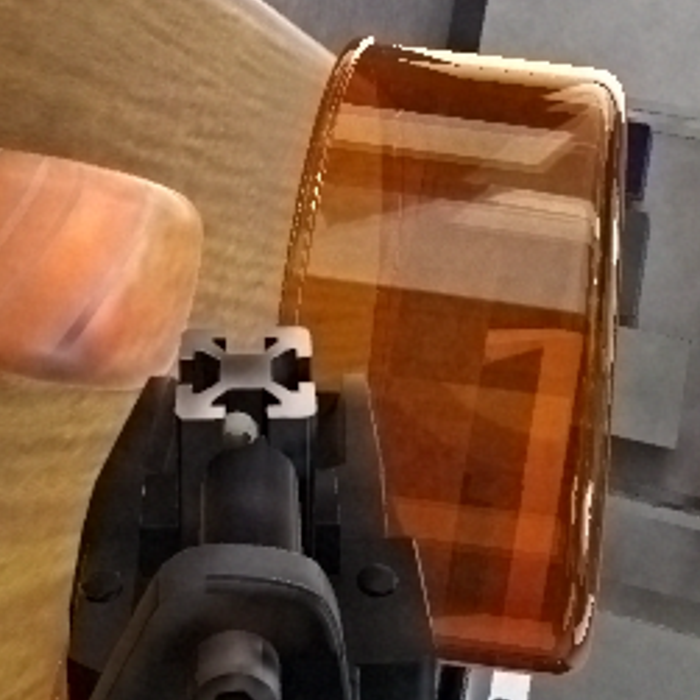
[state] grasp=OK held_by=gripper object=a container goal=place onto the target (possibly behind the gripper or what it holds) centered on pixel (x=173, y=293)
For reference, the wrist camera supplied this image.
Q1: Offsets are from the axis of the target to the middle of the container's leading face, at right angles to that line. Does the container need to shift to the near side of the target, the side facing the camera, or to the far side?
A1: near
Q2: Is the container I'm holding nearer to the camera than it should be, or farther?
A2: It's farther than it should be.
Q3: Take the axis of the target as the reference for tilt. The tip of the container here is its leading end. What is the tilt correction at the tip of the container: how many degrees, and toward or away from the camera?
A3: 4° away from the camera
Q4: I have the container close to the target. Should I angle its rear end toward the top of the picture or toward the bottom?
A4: Bottom
